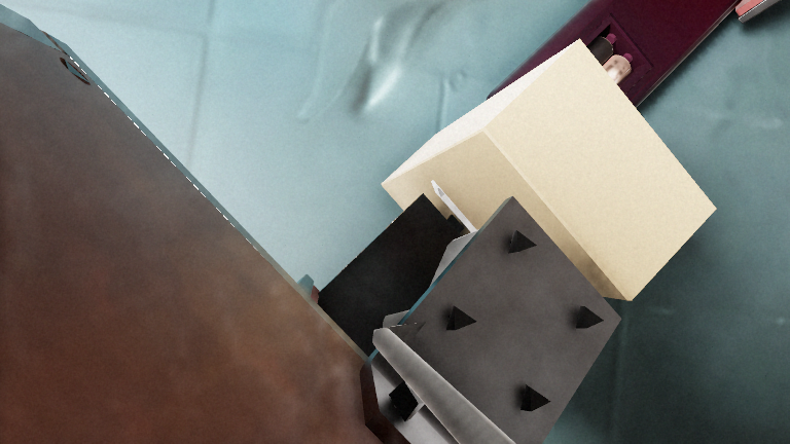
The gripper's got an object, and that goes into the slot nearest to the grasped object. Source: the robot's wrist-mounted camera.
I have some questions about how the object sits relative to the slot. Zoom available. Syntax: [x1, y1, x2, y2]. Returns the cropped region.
[330, 130, 590, 390]
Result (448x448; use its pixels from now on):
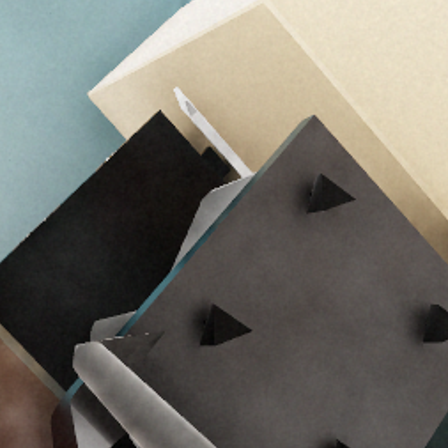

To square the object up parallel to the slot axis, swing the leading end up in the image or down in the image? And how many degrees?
down, 1°

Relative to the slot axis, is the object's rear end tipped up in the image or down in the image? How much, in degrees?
down, 1°

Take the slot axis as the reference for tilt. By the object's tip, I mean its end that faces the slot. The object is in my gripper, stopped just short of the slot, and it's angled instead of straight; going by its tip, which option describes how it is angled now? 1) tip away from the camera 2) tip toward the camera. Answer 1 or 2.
1

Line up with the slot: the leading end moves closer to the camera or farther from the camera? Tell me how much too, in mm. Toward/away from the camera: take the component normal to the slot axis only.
closer, 1.6 mm
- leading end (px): (218, 158)
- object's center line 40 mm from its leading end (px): (64, 312)
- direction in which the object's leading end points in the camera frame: [0.70, -0.67, 0.25]
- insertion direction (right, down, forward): [0.72, -0.67, 0.19]
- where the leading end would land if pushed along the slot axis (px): (223, 153)
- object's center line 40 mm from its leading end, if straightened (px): (60, 310)
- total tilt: 4°
